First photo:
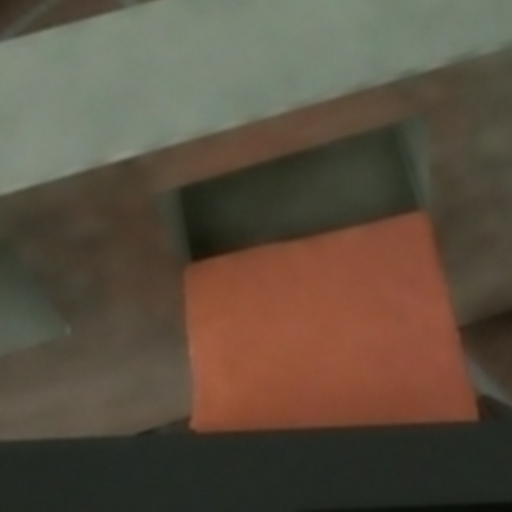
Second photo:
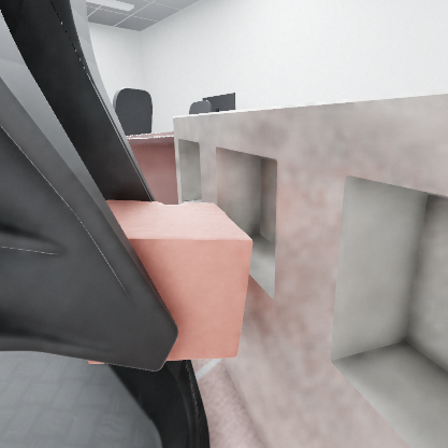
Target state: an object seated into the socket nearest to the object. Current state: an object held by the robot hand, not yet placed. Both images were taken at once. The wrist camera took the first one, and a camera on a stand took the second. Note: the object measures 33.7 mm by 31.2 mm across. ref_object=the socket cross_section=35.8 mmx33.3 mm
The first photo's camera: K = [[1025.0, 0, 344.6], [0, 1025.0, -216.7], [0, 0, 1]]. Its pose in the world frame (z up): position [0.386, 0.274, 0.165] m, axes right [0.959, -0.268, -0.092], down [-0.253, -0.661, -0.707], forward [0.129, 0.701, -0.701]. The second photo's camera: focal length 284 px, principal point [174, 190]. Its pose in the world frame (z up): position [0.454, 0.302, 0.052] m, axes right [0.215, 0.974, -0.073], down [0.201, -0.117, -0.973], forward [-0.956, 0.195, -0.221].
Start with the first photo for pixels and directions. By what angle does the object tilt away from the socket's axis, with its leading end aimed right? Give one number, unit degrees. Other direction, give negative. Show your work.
Leading end at [321, 290]
10 mm back along its center line: [331, 361]
If it were straight, that would be at [339, 363]
The difference has a component of 6.9 px left
At about 7.41 px/mm, that's 6.9 / 7.41 = 0.9 mm
Its back end leans asin(0.9 / 10) = 5° that way, so its leading end points right
=> 5
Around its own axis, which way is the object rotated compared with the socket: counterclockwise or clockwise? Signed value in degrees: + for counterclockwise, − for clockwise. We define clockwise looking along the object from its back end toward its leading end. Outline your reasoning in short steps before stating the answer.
Across its leading end, its midline runs from [205, 316] to [434, 264]
Matched to the socket, that would run from [205, 315] to [435, 265]
So it's rolled about 1° counterclockwise
=> 1
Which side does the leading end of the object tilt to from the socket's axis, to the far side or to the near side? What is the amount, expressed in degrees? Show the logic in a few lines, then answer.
Leading end at [321, 290]
10 mm back along its center line: [331, 361]
If it were straight, that would be at [339, 363]
The difference has a component of 3.3 px to the near side
At about 2.39 px/mm, that's 3.3 / 2.39 = 1.4 mm
Its back end leans asin(1.4 / 10) = 8° that way, so its leading end points to the far side
=> 8 degrees to the far side
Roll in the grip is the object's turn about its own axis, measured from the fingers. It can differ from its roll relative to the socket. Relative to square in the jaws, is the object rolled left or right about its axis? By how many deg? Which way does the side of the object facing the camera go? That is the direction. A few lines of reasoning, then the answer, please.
Across its leading end, its midline runs from [205, 316] to [434, 264]
Square in the fingers, that would run from [204, 311] to [435, 269]
So it's rolled about 5° left
=> 5 degrees left
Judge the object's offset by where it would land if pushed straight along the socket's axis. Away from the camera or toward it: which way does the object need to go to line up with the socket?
toward
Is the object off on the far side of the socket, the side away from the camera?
Yes
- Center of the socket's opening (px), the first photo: [304, 209]
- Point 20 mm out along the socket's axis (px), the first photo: [343, 365]
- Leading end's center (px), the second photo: [225, 268]
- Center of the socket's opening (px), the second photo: [240, 211]
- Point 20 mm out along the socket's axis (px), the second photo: [170, 220]
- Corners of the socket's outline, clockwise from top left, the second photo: [215, 146], [277, 159], [274, 301], [218, 241]
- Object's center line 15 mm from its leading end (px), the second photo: [175, 268]
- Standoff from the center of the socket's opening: 4.6 mm
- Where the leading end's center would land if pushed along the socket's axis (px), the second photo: [240, 266]
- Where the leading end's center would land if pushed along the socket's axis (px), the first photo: [313, 259]
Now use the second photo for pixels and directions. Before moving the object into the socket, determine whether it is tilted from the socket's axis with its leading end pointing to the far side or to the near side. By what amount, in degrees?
1 degree to the near side
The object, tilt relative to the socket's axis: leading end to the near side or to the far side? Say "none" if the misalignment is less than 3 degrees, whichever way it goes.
none
